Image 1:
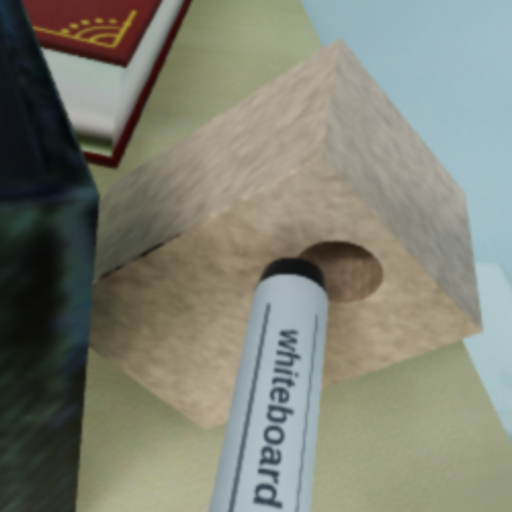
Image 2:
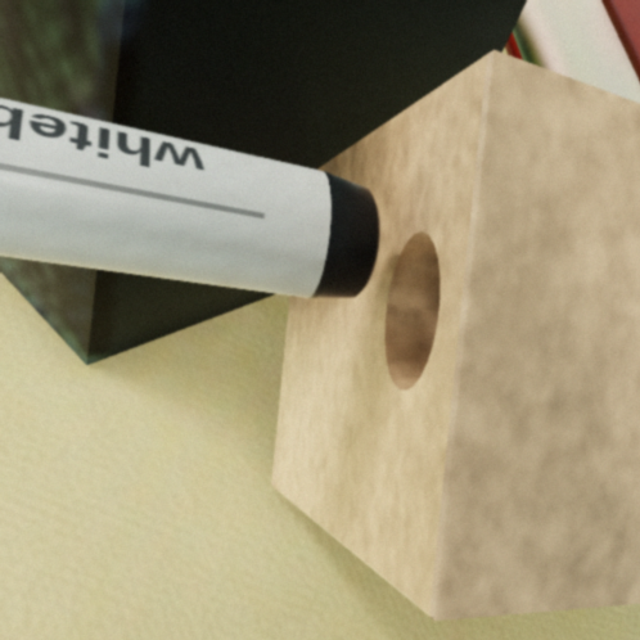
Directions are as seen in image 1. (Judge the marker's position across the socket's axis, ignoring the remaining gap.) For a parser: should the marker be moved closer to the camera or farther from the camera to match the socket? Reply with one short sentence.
It should be moved farther from the camera.

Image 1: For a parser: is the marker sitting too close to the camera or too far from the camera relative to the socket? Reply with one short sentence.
It is too close to the camera.

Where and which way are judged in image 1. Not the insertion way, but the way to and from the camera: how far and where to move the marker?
2 mm farther from the camera

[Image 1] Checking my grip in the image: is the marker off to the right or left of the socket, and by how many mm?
Left, 10 mm

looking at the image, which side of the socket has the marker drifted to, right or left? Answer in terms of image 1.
left
